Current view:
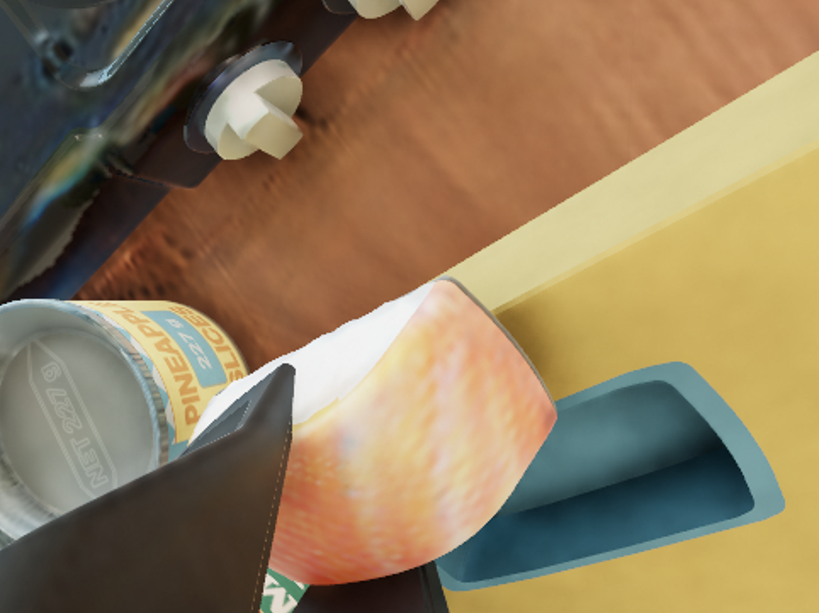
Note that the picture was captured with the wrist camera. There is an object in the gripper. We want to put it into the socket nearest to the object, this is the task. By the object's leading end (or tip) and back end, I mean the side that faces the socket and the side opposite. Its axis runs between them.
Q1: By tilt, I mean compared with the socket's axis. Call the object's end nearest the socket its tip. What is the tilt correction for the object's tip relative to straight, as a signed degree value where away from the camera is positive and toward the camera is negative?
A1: +4°

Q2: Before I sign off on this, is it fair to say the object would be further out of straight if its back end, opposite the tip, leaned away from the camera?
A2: Yes

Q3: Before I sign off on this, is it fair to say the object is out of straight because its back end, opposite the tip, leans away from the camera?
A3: Yes

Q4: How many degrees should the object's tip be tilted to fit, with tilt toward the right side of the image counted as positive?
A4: -3°

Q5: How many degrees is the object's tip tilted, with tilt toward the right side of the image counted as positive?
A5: 3°

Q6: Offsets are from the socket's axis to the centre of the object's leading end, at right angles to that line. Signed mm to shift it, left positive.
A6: -32.4 mm

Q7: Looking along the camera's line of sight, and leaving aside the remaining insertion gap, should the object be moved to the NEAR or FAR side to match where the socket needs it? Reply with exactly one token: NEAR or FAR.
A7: FAR

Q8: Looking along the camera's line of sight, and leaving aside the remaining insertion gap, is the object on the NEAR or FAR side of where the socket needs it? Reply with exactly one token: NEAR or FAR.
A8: NEAR

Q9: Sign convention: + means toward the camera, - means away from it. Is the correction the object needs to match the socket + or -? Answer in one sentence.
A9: The correction is -.
